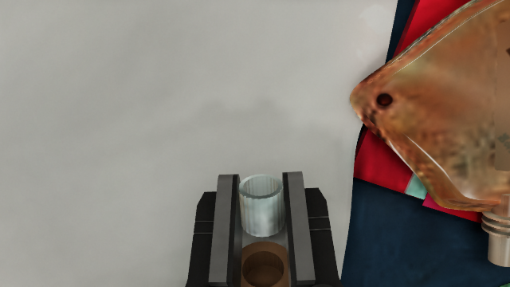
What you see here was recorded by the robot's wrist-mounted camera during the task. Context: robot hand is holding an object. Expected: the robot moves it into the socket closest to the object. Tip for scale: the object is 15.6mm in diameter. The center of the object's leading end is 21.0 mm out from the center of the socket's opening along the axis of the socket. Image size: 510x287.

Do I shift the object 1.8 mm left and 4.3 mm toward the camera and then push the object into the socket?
Not yet. Swing the object's rear end 9° toward the camera, pivoting on its leading end. Then make that move, and guide it straight in.
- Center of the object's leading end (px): [263, 223]
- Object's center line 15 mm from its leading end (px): [260, 189]
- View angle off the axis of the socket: 34°
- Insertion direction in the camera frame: [0.08, 0.80, 0.59]
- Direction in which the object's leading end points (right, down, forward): [0.06, 0.89, 0.45]
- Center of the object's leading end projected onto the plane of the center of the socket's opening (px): [266, 258]
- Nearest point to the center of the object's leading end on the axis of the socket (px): [259, 233]
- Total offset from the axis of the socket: 4.7 mm
